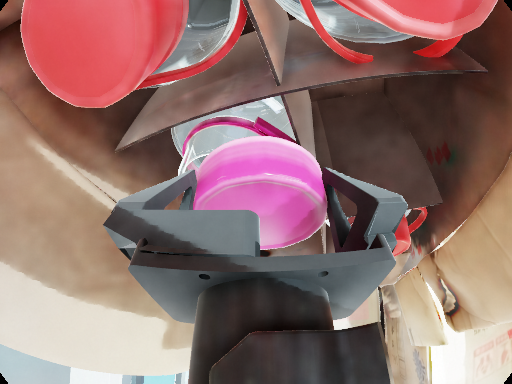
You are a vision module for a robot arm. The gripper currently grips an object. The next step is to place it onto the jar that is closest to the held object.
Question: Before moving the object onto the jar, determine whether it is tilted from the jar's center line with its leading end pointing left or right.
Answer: Left
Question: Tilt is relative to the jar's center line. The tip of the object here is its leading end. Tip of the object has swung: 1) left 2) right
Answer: 1
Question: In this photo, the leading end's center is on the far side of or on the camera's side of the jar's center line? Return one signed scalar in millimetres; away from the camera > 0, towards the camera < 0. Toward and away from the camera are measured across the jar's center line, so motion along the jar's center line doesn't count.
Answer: -23.3
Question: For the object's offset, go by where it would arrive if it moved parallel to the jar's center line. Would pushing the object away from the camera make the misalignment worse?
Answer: No
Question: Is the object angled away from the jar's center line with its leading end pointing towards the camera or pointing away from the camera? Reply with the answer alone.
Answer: Away
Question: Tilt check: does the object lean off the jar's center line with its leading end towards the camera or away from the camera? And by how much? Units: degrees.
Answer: 5° away
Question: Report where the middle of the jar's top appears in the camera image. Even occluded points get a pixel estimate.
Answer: (225, 187)
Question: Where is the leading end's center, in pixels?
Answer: (259, 187)
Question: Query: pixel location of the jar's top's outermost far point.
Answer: (225, 211)
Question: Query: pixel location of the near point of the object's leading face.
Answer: (271, 136)
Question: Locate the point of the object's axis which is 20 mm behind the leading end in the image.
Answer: (259, 205)
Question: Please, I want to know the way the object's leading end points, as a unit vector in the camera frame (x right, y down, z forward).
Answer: [-0.01, -0.77, 0.64]
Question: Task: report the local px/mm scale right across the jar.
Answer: 1.0
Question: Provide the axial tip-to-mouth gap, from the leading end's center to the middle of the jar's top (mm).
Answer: 11.3
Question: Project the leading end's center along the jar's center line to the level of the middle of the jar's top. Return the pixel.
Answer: (260, 177)
